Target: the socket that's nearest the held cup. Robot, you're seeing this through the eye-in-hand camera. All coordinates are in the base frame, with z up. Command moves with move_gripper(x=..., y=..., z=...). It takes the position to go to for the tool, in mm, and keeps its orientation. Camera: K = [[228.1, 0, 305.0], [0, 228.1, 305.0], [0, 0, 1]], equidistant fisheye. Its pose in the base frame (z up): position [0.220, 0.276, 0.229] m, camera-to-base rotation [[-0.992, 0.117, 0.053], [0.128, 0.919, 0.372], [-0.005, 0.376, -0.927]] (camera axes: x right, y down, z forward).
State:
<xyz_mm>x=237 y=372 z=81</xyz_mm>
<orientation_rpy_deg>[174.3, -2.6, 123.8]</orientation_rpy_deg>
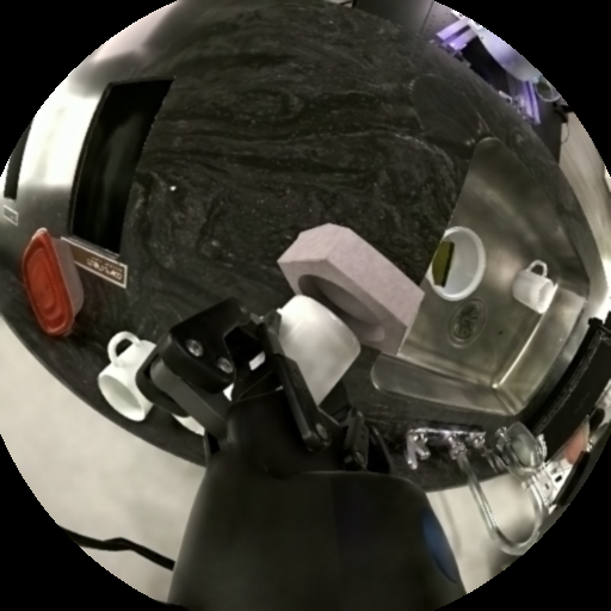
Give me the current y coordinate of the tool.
372
